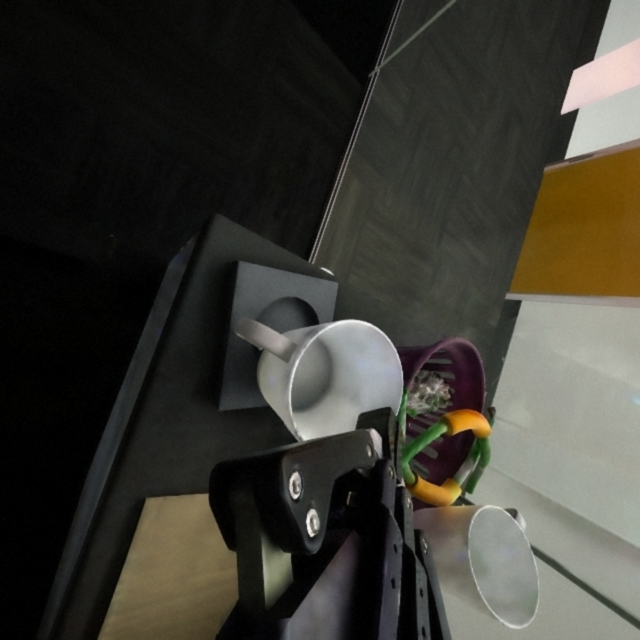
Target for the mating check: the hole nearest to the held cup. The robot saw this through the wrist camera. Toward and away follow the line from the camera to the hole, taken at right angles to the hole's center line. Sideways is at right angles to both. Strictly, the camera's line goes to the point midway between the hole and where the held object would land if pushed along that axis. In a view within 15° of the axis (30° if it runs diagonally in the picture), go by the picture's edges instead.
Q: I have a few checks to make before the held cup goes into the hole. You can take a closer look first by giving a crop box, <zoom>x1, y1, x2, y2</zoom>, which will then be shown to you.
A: <zoom>210, 260, 430, 480</zoom>
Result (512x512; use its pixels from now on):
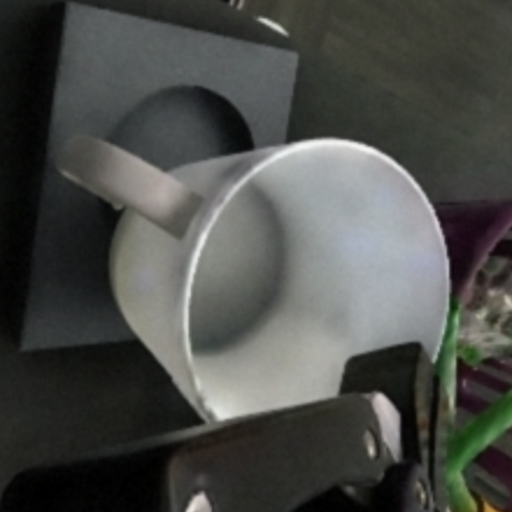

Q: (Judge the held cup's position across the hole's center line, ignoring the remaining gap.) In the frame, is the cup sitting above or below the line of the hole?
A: Below

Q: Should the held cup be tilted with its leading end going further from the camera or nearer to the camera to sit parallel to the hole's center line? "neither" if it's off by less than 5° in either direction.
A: Nearer

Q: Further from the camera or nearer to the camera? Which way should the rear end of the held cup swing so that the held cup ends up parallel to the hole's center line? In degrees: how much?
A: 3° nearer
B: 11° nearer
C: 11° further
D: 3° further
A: C

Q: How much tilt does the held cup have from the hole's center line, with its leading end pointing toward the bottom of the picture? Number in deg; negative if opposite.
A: 7

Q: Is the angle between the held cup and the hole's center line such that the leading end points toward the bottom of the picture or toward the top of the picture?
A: Down
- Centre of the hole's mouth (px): (182, 173)
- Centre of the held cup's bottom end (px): (198, 255)
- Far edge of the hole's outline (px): (245, 208)
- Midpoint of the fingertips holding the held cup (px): (397, 374)
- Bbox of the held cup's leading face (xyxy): [108, 164, 277, 348]
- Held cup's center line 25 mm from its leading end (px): (228, 265)
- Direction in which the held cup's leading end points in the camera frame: [-0.46, 0.05, 0.89]
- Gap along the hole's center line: 22.5 mm
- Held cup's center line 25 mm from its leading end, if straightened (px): (236, 279)
